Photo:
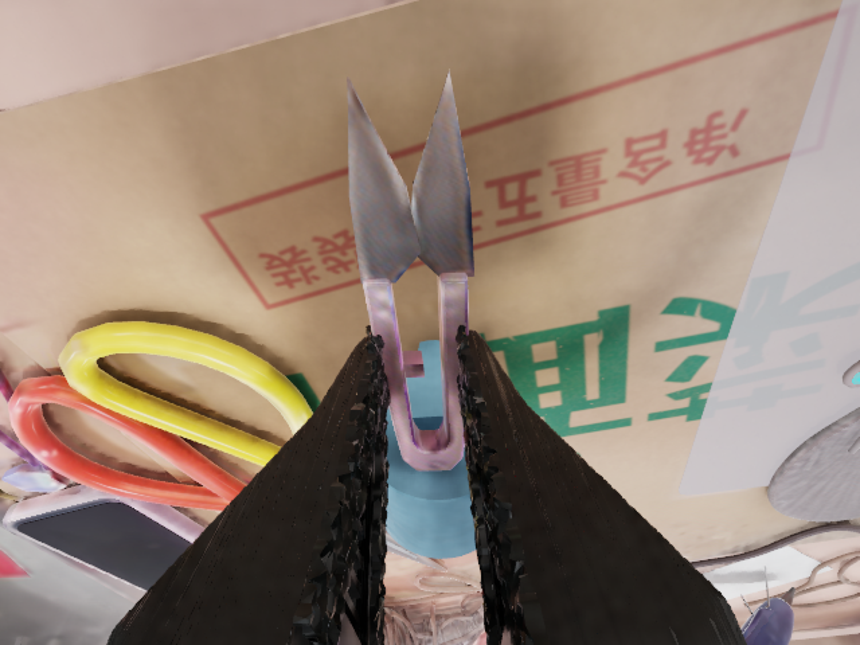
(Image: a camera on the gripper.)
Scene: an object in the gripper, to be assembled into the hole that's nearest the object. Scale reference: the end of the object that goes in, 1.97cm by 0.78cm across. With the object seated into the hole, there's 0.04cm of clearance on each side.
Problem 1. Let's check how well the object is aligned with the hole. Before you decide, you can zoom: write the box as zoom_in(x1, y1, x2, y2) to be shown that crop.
zoom_in(290, 280, 610, 600)
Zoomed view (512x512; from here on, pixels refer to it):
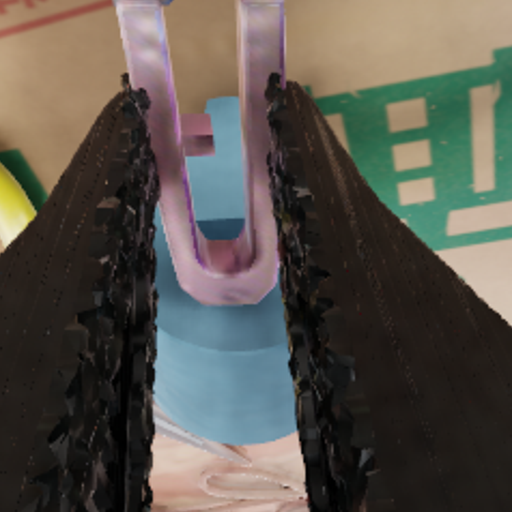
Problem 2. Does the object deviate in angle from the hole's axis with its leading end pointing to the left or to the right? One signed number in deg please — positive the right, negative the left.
1
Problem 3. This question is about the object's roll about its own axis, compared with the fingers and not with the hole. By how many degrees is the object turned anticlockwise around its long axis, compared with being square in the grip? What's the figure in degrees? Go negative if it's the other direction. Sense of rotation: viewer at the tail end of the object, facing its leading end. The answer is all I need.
-2
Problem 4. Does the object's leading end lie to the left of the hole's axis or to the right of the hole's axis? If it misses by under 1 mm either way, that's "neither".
Left
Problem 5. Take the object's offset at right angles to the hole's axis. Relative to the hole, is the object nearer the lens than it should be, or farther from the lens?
Nearer
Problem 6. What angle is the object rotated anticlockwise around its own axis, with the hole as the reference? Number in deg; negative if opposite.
-2
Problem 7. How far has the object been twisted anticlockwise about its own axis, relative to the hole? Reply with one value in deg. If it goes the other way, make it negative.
-2
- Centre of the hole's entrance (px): [237, 236]
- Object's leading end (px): [227, 288]
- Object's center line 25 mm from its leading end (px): [219, 204]
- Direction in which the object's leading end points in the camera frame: [0.06, 0.73, 0.68]
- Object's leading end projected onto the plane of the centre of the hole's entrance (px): [227, 289]
